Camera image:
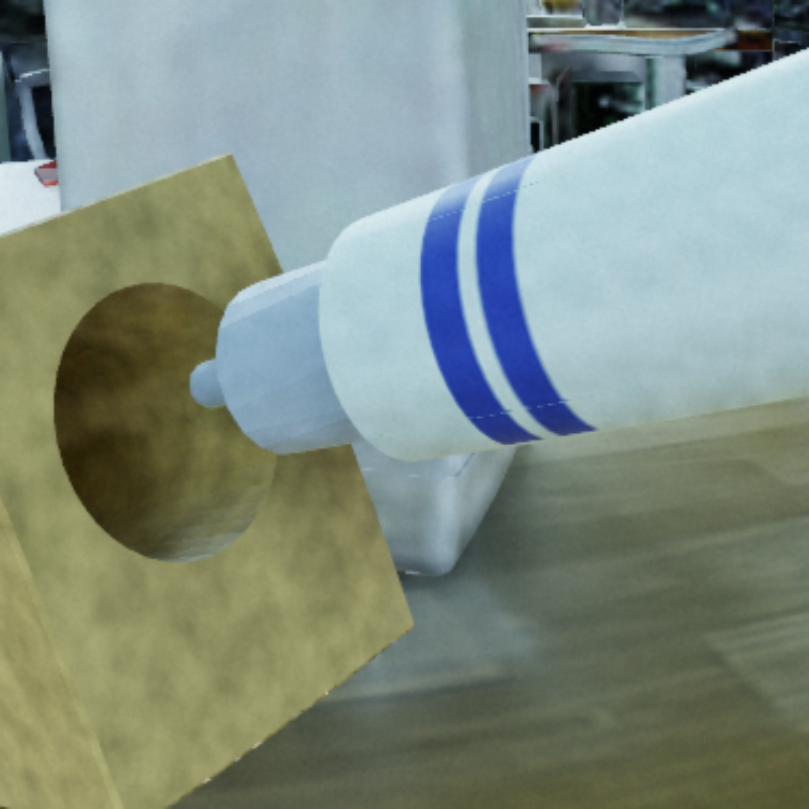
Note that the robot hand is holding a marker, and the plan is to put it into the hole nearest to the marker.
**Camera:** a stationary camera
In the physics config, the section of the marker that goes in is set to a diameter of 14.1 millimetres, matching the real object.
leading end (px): [197, 387]
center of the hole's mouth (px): [173, 420]
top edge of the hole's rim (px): [134, 284]
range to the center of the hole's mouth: 8.4 cm
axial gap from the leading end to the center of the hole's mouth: 2 mm
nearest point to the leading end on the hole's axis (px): [191, 415]
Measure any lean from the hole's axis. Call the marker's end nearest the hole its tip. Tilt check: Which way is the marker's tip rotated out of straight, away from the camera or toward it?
The tip is rotated 3° toward the camera.
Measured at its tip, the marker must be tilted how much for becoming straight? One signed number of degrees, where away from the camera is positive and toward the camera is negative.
+3°
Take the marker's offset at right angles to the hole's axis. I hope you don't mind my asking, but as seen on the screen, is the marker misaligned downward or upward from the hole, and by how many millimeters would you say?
Upward, 2 mm
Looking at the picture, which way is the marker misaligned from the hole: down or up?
Up
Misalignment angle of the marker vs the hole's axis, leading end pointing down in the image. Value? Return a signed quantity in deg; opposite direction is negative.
-2
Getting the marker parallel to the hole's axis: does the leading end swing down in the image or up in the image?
down
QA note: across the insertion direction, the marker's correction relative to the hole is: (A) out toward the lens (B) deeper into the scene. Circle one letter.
A
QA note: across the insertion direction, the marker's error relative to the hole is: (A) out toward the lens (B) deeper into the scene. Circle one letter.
B
